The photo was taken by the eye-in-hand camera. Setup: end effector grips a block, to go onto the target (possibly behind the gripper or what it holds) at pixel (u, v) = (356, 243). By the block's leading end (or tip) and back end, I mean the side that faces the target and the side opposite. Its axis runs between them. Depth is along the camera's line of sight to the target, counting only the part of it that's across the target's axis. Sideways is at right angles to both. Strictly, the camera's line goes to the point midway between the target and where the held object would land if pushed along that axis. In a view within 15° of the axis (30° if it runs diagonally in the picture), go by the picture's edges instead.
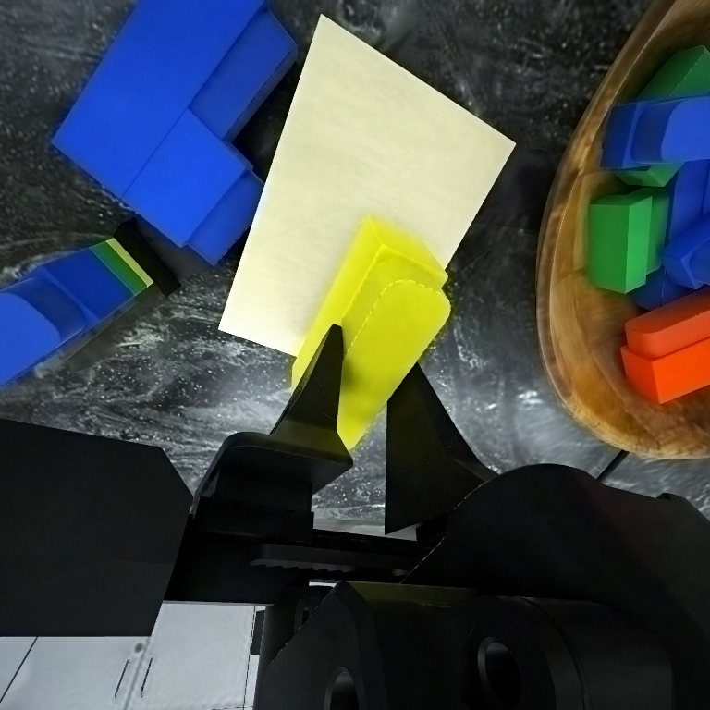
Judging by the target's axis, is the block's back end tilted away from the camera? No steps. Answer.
Yes
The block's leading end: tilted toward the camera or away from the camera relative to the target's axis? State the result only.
Toward
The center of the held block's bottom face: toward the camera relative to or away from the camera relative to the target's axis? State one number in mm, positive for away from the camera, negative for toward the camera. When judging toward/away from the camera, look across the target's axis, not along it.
25.9
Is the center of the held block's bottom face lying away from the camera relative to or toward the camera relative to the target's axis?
Away
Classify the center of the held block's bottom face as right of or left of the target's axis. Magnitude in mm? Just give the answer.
Left, 17.0 mm
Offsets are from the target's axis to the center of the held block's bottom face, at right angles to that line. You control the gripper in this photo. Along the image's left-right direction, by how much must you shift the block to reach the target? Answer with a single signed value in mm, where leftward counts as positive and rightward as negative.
-17.0 mm
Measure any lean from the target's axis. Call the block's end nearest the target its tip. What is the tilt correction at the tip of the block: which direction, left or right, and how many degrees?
Left, 4°
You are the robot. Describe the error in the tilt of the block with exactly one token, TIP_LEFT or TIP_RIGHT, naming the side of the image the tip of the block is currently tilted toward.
TIP_RIGHT
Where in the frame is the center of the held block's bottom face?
[352, 311]
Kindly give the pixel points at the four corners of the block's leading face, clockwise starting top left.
[367, 214], [425, 243], [340, 381], [291, 366]
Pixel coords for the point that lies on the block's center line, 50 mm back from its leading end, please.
[363, 369]
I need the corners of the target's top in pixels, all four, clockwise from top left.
[320, 11], [518, 142], [379, 385], [216, 330]
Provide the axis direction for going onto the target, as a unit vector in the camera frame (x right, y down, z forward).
[-0.12, -0.47, 0.88]
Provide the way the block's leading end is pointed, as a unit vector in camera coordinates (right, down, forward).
[-0.11, -0.60, 0.79]
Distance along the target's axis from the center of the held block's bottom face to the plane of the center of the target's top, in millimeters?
Hard to tell when looking along the axis: roughly 10 to 32 mm. A side view would help.
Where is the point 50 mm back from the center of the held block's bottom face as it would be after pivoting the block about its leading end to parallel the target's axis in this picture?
[365, 354]
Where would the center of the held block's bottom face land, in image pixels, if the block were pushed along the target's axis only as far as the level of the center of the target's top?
[347, 295]
